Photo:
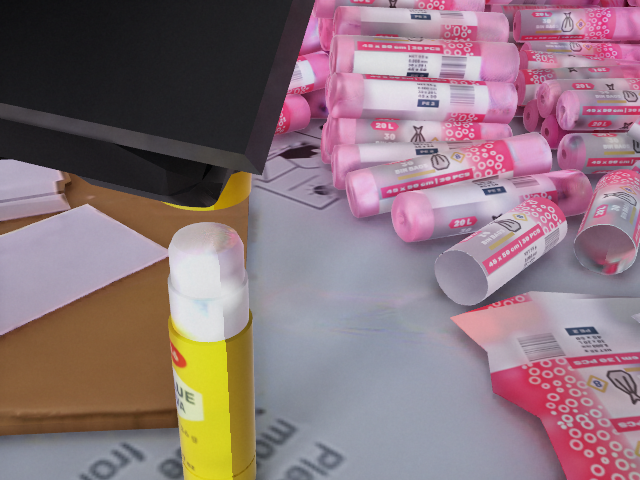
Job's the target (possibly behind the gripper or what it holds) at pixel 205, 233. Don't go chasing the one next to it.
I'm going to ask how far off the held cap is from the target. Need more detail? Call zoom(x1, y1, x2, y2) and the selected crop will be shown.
zoom(150, 140, 290, 280)
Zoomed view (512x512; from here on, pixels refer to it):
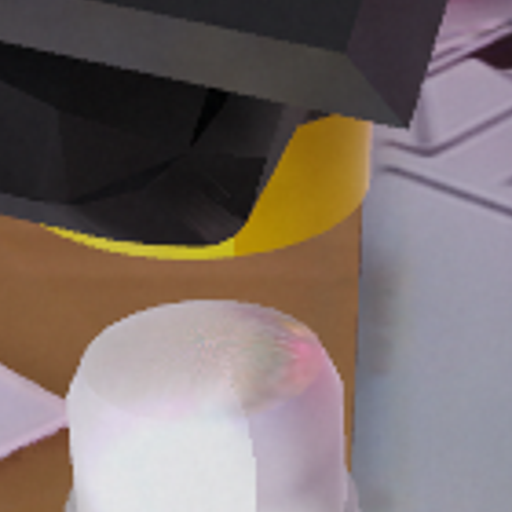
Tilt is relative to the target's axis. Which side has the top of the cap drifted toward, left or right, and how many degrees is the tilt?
Right, 3°
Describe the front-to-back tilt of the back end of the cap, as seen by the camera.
Leaning toward the camera
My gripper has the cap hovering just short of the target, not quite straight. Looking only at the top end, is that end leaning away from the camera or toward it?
Toward the camera.
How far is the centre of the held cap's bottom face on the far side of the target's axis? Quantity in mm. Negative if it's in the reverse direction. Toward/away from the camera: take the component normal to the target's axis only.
-0.1
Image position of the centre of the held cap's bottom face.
(189, 171)
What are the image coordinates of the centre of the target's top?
(202, 340)
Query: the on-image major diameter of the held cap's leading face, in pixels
365
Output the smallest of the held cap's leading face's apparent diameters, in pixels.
164
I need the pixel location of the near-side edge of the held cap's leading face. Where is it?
(194, 259)
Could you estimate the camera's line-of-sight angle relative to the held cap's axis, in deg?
63
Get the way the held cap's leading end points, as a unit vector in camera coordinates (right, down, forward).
[-0.08, 0.85, 0.52]
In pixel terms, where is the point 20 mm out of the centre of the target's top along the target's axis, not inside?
(186, 94)
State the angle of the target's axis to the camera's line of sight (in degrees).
60
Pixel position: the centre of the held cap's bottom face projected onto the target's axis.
(191, 170)
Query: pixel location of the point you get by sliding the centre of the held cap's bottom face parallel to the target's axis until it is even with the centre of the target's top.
(200, 341)
